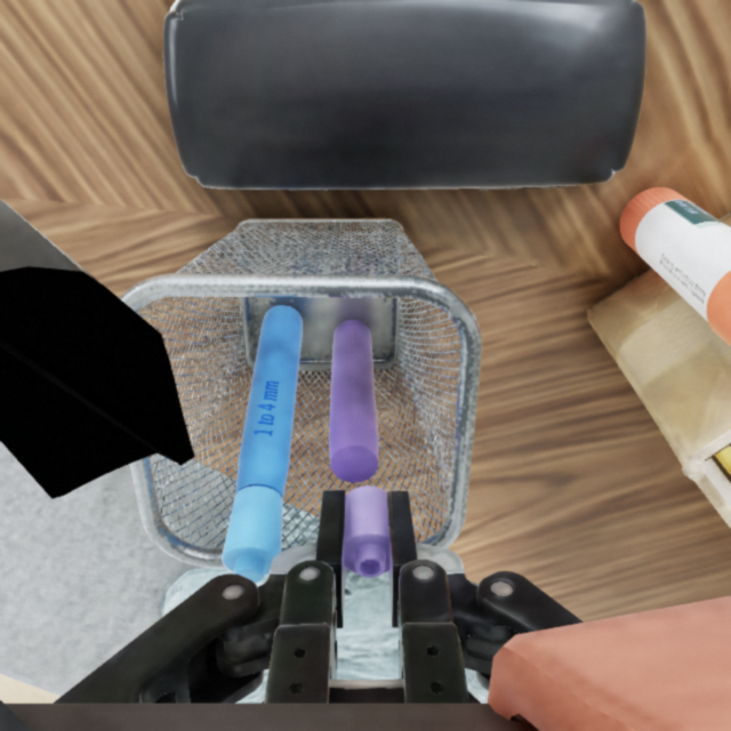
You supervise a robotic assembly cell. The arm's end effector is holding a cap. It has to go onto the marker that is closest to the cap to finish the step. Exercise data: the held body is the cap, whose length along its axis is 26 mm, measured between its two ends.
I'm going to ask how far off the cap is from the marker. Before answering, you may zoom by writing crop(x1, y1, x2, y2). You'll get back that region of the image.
crop(250, 390, 460, 600)
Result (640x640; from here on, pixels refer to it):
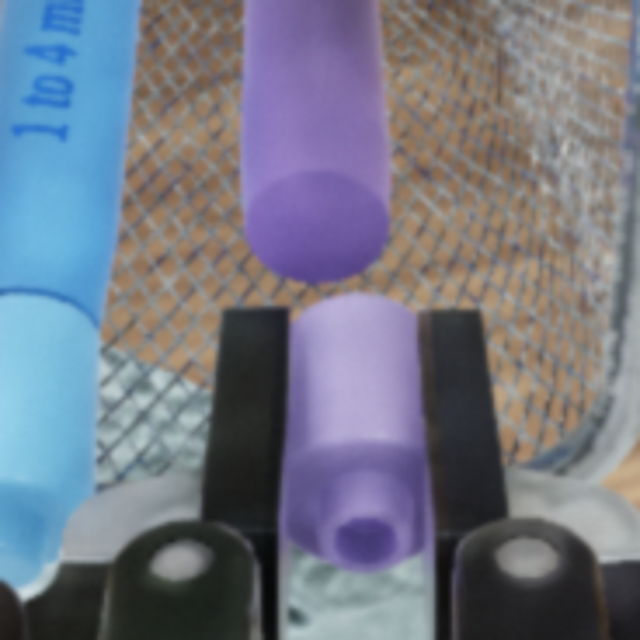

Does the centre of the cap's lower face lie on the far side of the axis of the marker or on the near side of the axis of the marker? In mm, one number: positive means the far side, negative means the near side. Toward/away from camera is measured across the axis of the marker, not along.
+6.9

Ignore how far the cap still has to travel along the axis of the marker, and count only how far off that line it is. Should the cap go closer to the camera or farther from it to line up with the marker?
Closer

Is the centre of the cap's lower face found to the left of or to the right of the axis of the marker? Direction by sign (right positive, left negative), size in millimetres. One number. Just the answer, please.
+4.4

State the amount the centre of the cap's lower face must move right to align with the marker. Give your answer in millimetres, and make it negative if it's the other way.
-4.4

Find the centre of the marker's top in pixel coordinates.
(317, 228)

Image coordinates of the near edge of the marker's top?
(316, 168)

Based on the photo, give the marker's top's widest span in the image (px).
148

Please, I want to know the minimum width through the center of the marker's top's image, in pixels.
115

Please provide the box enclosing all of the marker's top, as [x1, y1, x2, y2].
[243, 169, 391, 285]

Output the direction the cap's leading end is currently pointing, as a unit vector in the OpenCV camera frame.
[-0.02, -0.51, 0.86]

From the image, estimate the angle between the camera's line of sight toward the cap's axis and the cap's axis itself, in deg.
42.7

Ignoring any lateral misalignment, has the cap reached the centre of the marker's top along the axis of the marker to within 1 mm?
no

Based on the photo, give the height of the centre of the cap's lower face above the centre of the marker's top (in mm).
11.0

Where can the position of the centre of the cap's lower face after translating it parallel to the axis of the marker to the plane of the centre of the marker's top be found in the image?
(357, 278)

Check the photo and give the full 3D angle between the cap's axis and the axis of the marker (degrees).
1.1
